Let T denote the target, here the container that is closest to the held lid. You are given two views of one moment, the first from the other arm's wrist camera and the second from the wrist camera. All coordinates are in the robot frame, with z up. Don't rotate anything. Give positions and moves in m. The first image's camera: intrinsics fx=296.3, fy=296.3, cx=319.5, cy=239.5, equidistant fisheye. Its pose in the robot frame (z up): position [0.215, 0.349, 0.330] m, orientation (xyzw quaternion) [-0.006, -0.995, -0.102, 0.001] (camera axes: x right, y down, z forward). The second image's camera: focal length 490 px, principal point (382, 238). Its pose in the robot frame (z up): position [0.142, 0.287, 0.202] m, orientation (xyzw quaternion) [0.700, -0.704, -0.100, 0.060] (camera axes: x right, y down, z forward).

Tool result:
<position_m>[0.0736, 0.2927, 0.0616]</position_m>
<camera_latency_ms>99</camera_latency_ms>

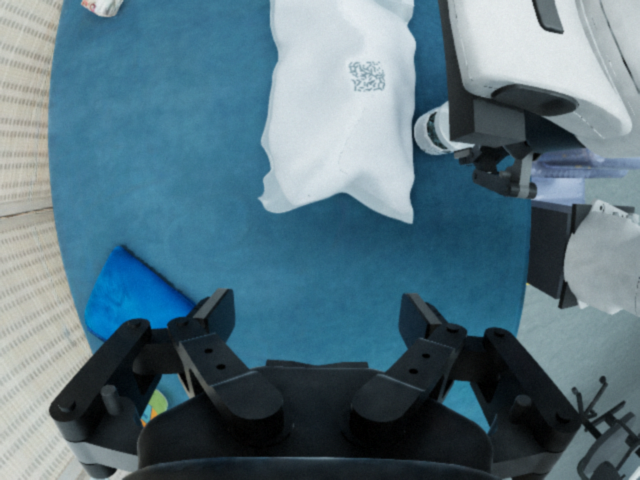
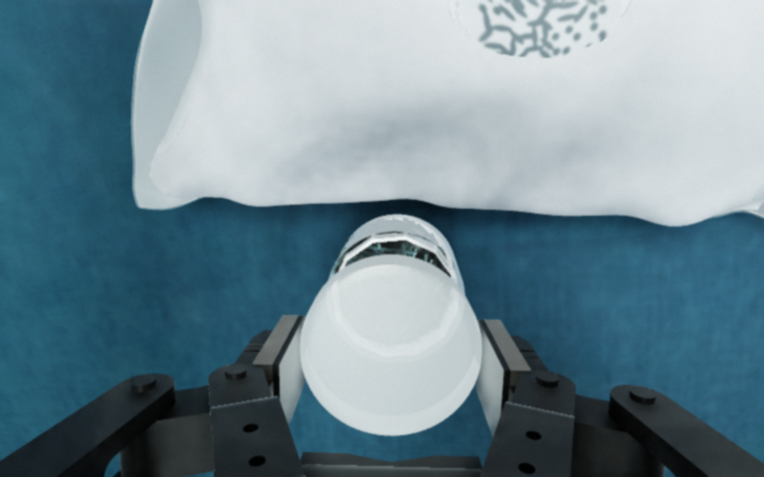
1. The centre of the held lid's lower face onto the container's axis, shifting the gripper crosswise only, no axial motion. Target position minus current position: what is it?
[0.0031, -0.0005, 0.0000]
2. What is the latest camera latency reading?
99 ms
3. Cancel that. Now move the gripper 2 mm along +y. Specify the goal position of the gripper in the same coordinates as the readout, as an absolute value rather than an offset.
[0.0736, 0.2947, 0.0616]
